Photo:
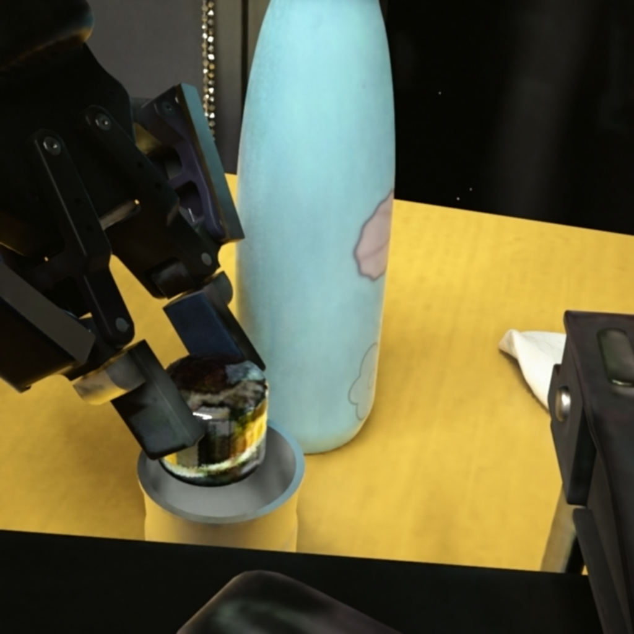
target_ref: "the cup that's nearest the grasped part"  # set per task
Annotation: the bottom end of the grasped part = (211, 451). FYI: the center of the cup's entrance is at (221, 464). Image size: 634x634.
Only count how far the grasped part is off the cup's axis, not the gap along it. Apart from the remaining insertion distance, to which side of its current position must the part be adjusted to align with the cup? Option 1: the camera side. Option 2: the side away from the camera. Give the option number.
1
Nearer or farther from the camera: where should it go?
nearer
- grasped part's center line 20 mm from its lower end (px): (210, 406)
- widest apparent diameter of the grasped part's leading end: 108 px
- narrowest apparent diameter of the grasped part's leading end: 71 px
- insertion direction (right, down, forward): [-0.05, 0.83, 0.56]
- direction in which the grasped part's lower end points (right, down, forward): [-0.05, 0.83, 0.55]
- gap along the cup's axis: 3 mm
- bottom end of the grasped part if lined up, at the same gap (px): (221, 459)
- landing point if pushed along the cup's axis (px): (211, 457)
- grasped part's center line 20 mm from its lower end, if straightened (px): (210, 406)
